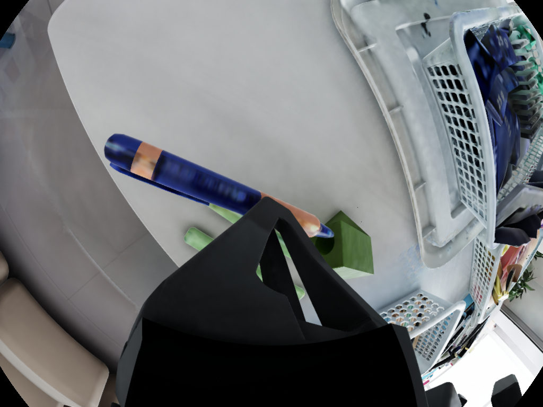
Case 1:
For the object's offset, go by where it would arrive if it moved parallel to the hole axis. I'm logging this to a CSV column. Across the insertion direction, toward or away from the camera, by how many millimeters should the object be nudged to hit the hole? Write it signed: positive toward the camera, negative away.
-5.1
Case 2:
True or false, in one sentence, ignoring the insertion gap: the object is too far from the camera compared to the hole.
False, it is not too far from the camera.
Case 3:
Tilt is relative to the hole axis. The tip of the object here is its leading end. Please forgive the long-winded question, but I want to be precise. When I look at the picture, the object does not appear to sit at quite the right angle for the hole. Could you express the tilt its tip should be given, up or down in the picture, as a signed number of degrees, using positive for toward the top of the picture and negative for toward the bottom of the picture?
-2°
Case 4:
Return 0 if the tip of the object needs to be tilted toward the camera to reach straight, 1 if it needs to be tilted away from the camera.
1
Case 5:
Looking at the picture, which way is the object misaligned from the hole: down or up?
Up
